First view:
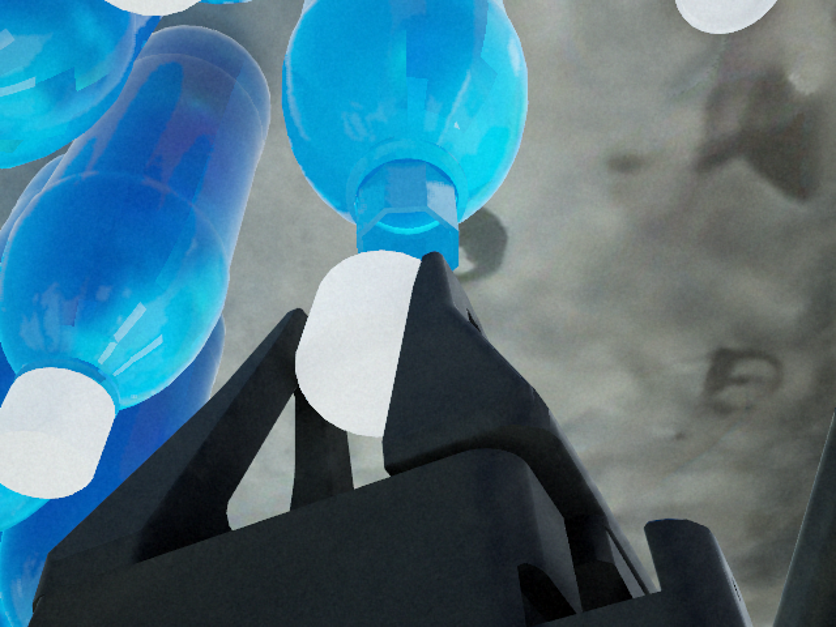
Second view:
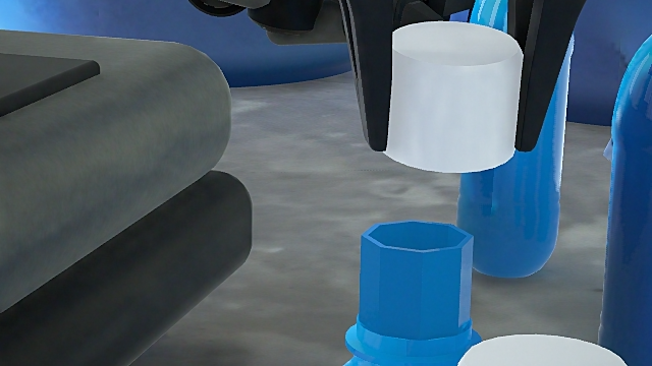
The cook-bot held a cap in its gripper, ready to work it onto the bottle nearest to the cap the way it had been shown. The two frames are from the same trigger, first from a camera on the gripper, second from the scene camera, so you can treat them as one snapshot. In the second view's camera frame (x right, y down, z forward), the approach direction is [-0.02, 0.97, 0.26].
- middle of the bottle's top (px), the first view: [408, 250]
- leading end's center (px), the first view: [384, 315]
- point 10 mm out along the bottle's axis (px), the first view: [408, 275]
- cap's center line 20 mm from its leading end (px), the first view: [375, 365]
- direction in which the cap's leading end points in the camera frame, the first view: [0.06, -0.49, 0.87]
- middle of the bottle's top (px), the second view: [417, 235]
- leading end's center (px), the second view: [446, 144]
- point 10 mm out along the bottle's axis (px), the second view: [418, 193]
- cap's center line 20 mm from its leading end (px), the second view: [452, 60]
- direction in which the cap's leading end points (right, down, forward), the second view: [-0.03, 0.91, 0.42]
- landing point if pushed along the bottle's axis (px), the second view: [442, 236]
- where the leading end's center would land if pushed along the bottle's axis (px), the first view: [385, 258]
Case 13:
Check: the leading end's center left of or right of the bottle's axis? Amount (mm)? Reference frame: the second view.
right, 5.7 mm
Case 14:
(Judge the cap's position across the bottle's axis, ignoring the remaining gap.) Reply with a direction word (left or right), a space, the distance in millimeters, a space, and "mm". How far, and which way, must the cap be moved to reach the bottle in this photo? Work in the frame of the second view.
left 5.7 mm
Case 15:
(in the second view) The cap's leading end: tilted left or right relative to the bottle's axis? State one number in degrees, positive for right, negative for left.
-1
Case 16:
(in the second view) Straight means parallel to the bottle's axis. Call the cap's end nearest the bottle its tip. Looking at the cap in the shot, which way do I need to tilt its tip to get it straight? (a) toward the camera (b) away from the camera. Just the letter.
a
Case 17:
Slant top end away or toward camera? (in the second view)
away
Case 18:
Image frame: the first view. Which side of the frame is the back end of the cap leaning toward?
Left
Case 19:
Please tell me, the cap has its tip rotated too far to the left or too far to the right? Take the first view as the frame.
Too far to the right.
